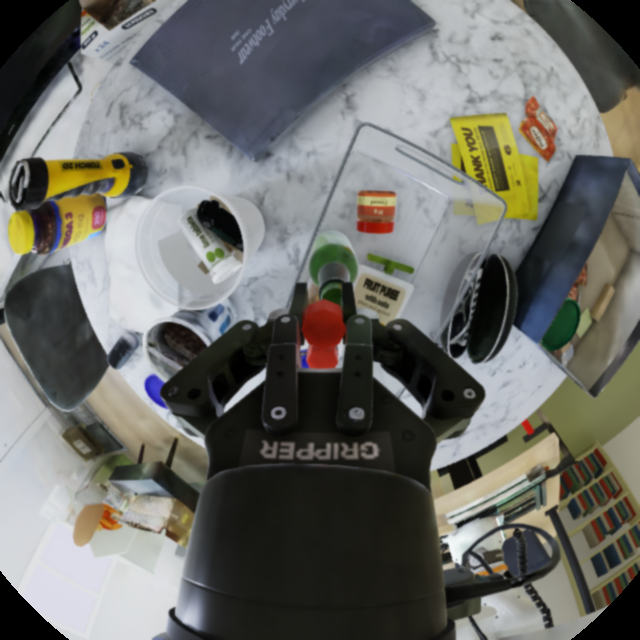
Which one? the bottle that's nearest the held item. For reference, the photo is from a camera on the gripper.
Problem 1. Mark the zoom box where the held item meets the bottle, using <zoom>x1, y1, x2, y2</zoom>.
<zoom>280, 250, 380, 350</zoom>
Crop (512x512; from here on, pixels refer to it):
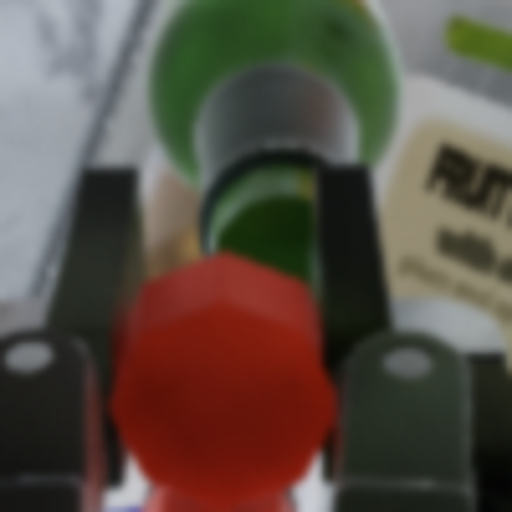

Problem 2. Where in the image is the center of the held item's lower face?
(225, 356)

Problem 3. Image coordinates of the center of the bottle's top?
(285, 267)

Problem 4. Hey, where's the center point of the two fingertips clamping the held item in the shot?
(229, 233)

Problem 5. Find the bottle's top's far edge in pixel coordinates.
(285, 336)

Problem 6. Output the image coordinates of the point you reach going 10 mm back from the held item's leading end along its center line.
(223, 393)

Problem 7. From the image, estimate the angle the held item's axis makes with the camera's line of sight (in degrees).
23°

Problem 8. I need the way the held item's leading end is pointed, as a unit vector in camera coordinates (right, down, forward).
[0.03, -0.38, 0.92]

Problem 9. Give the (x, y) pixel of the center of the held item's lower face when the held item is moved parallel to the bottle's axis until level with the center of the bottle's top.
(229, 252)

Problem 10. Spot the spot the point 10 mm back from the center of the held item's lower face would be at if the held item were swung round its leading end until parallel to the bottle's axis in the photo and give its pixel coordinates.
(223, 398)

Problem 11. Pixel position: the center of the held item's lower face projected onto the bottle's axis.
(291, 373)

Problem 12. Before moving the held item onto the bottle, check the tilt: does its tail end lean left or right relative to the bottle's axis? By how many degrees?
0°

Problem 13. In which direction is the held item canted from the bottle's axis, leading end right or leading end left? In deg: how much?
0°

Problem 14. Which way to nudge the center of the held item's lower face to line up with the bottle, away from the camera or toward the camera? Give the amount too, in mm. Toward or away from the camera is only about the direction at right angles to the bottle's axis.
Away, 2.2 mm

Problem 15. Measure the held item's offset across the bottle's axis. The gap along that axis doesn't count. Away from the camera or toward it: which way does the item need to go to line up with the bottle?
away

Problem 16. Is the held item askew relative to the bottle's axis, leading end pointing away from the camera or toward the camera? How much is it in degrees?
Away, 3°

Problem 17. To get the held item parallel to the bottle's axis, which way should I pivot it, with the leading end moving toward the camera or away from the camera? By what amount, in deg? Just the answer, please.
Toward, 3°
